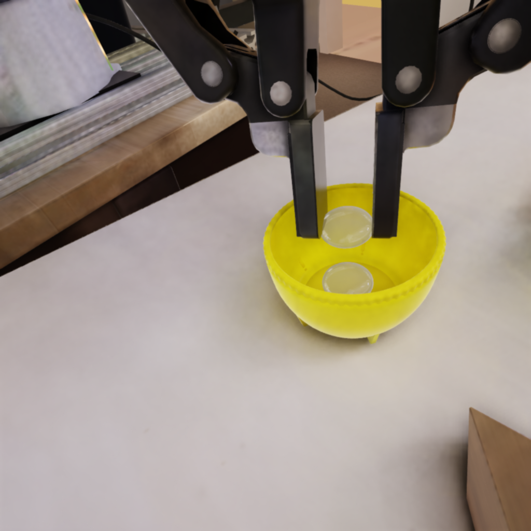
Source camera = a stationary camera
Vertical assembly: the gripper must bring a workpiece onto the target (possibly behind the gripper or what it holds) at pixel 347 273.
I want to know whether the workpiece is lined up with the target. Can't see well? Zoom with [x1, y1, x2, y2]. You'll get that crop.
[280, 200, 400, 320]
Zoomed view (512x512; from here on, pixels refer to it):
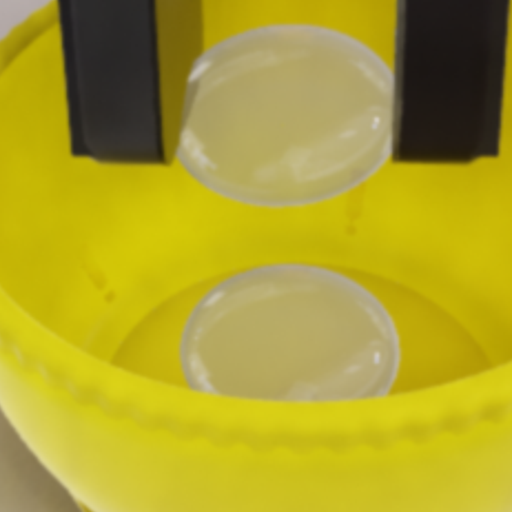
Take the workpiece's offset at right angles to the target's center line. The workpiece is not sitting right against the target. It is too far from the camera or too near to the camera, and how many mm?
Too far from the camera, by 1.6 mm.
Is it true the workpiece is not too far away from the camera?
No
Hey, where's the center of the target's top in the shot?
(287, 312)
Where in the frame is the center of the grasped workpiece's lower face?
(282, 137)
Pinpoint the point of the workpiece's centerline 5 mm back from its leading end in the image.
(281, 89)
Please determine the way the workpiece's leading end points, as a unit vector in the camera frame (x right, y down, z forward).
[0.17, 0.71, 0.68]
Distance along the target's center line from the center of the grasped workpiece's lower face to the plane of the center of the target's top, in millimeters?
19.5 mm
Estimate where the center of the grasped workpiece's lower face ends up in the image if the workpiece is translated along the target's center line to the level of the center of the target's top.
(285, 299)
